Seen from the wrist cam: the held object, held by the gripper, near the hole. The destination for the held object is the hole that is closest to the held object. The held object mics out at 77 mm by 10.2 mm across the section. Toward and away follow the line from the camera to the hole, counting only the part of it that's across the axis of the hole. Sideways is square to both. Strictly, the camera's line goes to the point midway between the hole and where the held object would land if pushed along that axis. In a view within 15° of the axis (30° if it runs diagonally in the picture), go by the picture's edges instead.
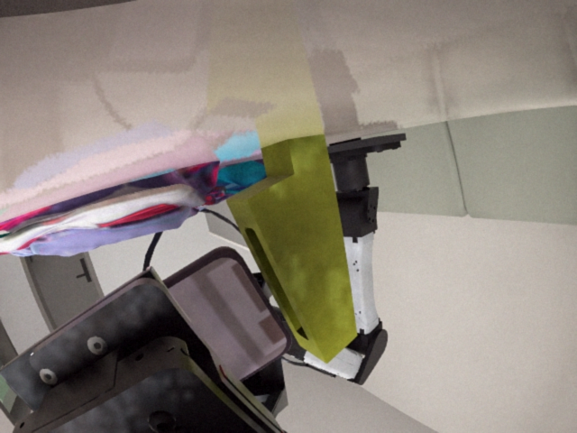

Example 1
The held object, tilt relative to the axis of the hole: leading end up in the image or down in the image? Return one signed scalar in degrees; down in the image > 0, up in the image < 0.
2.4

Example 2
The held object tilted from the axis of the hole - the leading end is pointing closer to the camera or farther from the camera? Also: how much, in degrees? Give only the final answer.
closer, 9.6°

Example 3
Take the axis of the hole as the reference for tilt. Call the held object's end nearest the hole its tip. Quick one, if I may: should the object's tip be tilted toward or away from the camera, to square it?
Away

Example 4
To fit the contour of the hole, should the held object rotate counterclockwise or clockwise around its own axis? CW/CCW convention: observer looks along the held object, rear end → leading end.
clockwise
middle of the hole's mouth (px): (278, 289)
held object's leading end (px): (266, 297)
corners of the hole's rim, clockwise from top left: (242, 226), (253, 229), (309, 341), (297, 333)
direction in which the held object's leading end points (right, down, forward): [0.82, -0.50, 0.29]
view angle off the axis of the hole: 73.3°
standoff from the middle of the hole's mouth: 8.7 mm
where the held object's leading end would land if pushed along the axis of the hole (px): (278, 288)
